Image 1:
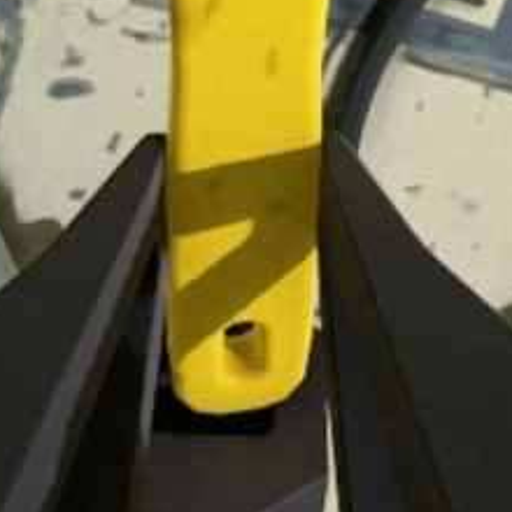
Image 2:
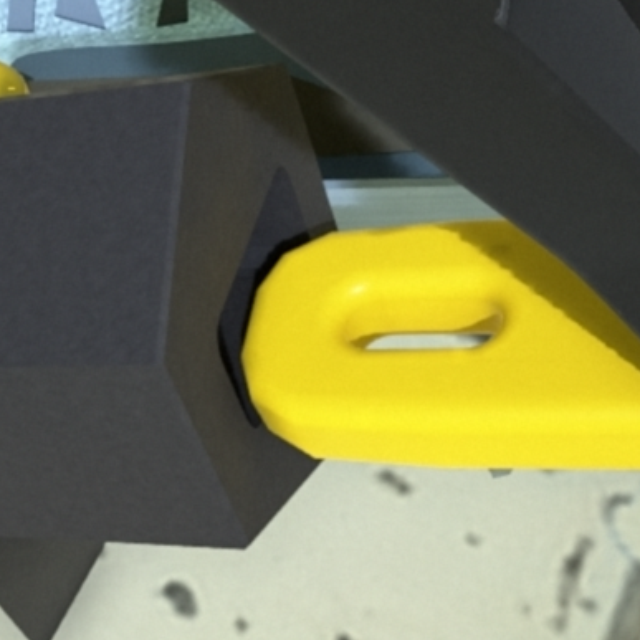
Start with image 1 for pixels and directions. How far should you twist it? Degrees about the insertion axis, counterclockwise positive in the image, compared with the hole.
-11
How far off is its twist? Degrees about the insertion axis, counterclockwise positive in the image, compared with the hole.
+11
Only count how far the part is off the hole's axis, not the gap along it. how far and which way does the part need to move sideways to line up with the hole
7 mm left
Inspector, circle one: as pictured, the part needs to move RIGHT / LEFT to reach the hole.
Left
